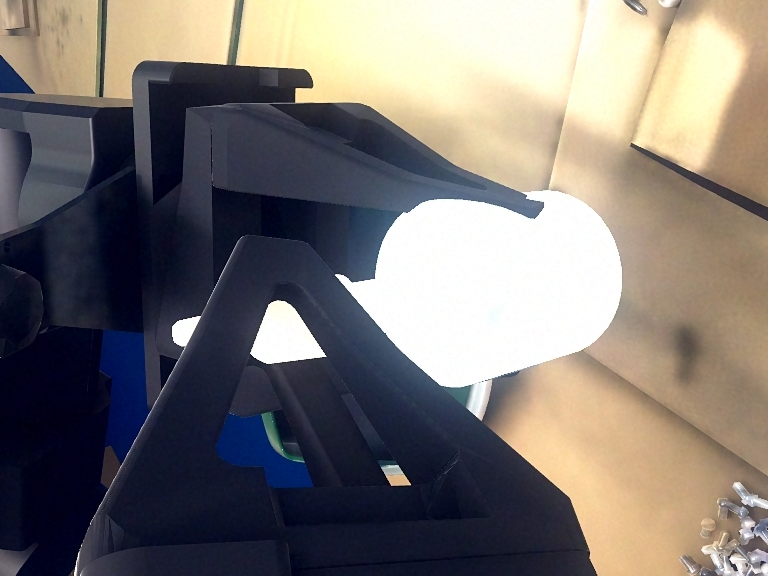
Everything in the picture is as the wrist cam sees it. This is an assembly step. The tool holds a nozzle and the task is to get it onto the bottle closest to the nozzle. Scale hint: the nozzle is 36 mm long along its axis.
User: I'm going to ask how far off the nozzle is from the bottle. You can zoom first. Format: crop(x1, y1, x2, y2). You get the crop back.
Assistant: crop(140, 180, 430, 470)
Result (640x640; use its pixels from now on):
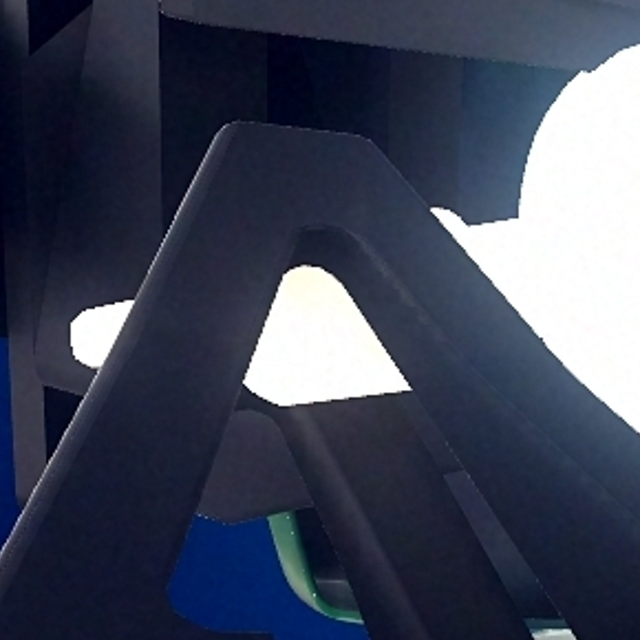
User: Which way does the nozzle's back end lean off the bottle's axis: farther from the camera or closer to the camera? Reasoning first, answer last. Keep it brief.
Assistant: If it were straight, the nozzle would be seen about 57° from end-on
It's seen about 61° from end-on
Its back end leans 61 - 57 = 4° farther from the camera, so its leading end points closer to the camera
Final answer: Farther
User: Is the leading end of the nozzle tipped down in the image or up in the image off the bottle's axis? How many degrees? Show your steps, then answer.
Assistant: Leading end at (445, 296)
30 mm back along its center line: (144, 332)
If it were straight, that would be at (157, 352)
The difference has a component of 21.6 px up in the image
At about 11.58 px/mm, that's 21.6 / 11.58 = 1.9 mm
Its back end leans asin(1.9 / 30) = 4° that way, so its leading end points down in the image
Final answer: Down, 4°
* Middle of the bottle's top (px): (461, 291)
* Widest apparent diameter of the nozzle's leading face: 176 px
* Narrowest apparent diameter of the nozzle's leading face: 85 px
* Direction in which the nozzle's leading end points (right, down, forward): [0.84, -0.09, 0.53]
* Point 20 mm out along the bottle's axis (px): (283, 325)
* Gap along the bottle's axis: 3.5 mm
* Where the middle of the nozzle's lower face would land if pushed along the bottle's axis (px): (475, 290)
